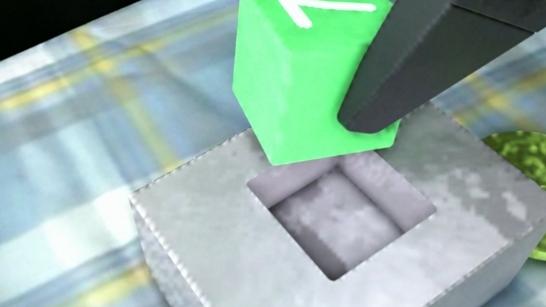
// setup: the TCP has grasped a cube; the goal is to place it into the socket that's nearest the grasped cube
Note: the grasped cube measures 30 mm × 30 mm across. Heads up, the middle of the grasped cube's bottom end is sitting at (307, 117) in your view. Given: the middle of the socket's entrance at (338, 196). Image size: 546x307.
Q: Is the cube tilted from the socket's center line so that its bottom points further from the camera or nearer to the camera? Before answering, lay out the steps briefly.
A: If it were straight, the cube would be seen about 41° from end-on
It's seen about 53° from end-on
Its tail end leans 53 - 41 = 12° further from the camera, so its bottom points nearer to the camera
Answer: nearer
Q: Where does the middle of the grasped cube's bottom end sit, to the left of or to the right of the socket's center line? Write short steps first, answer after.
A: Bottom at (307, 117), socket at (338, 196)
Gap along the axis ≈ 8.2 mm
Pushed straight in, it lands at (305, 138)
Its miss has a component of 40.8 px to the left
Scale that way ≈ 4.18 px/mm
Offset = 40.8 / 4.18 = 9.8 mm
Answer: left
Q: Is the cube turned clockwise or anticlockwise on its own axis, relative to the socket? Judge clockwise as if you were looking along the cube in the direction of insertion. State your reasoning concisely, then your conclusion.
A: Across its bottom, its midline runs from (249, 126) to (363, 109)
Matched to the socket, that would run from (258, 137) to (353, 98)
So it's rolled about 18° clockwise
Answer: clockwise
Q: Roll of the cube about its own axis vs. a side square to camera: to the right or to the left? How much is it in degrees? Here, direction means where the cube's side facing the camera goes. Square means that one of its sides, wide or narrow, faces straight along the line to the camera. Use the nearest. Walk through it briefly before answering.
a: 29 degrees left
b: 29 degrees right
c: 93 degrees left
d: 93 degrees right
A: Across its bottom, its midline runs from (249, 126) to (363, 109)
Square to the camera, that would run from (247, 106) to (370, 128)
So it's rolled about 29° to the right
Answer: b
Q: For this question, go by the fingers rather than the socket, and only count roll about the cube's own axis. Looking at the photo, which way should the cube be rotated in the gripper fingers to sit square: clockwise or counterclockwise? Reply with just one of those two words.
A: counterclockwise
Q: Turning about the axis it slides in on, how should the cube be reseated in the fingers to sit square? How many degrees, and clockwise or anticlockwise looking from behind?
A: 10 degrees anticlockwise
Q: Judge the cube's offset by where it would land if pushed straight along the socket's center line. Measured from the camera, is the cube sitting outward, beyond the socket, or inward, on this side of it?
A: Outward
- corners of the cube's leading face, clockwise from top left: (231, 90), (338, 75), (393, 148), (271, 168)
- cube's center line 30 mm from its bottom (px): (328, 7)
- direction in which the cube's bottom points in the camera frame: [-0.02, 0.77, 0.64]
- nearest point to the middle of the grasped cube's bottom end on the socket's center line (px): (342, 175)
